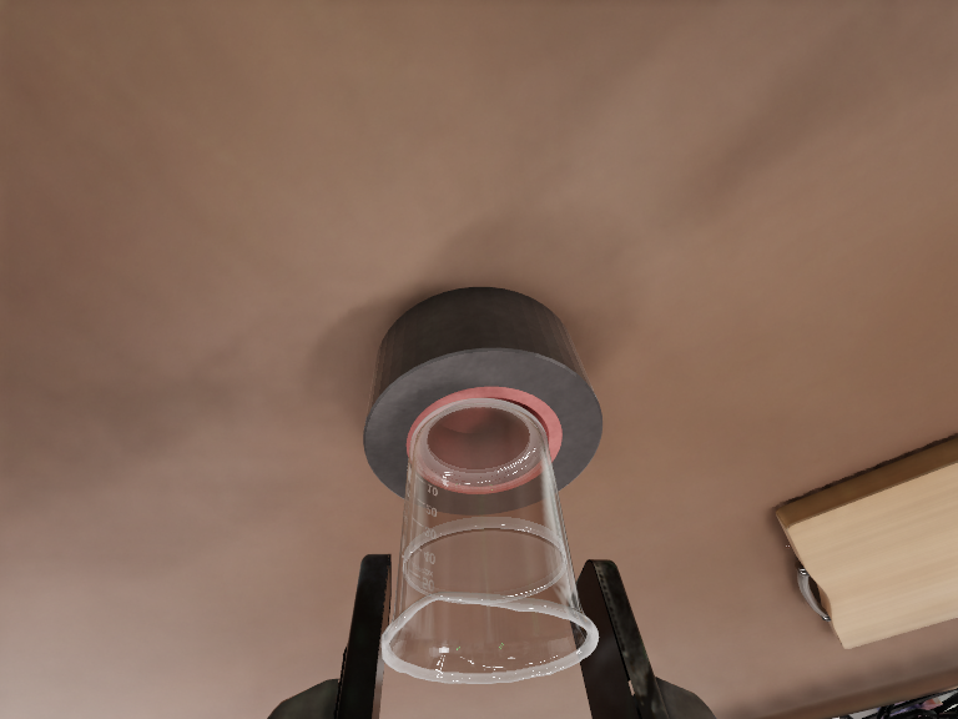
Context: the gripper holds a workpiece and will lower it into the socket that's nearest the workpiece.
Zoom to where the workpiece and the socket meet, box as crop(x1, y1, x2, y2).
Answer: crop(190, 239, 670, 719)
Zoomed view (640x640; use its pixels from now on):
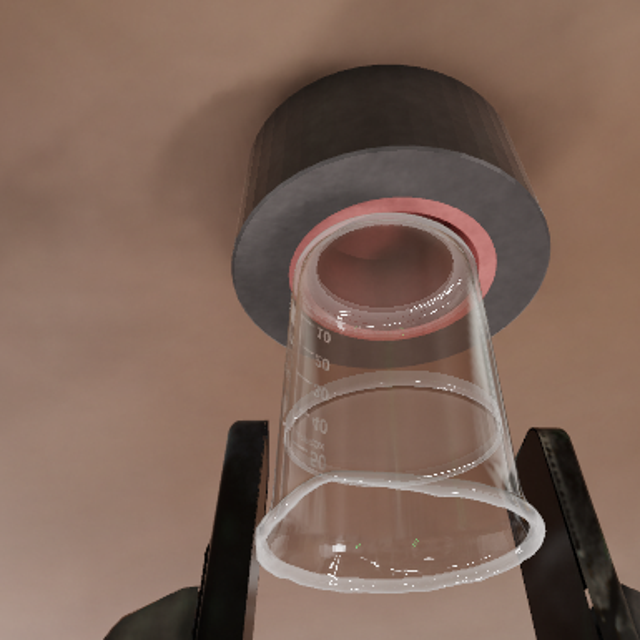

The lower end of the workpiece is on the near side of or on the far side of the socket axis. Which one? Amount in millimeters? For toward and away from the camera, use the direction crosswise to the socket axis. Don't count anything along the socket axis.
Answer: Near side, 8.8 mm

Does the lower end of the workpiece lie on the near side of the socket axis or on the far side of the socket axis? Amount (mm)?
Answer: Near side, 8.8 mm

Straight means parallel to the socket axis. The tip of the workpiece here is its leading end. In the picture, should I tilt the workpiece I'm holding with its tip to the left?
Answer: Yes

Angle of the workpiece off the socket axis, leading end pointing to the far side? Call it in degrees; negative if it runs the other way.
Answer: -3

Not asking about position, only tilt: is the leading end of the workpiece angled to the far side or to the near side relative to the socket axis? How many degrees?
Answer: Near side, 3°
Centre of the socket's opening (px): [393, 276]
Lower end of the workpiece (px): [385, 266]
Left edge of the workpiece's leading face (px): [302, 272]
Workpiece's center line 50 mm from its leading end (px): [395, 484]
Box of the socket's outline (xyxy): [306, 211, 478, 330]
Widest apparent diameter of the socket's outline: 173 px
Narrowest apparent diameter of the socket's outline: 117 px
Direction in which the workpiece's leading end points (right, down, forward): [-0.04, -0.65, 0.76]
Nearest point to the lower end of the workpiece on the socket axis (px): [395, 289]
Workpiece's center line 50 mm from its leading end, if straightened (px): [407, 476]
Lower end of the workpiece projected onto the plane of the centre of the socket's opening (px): [383, 253]
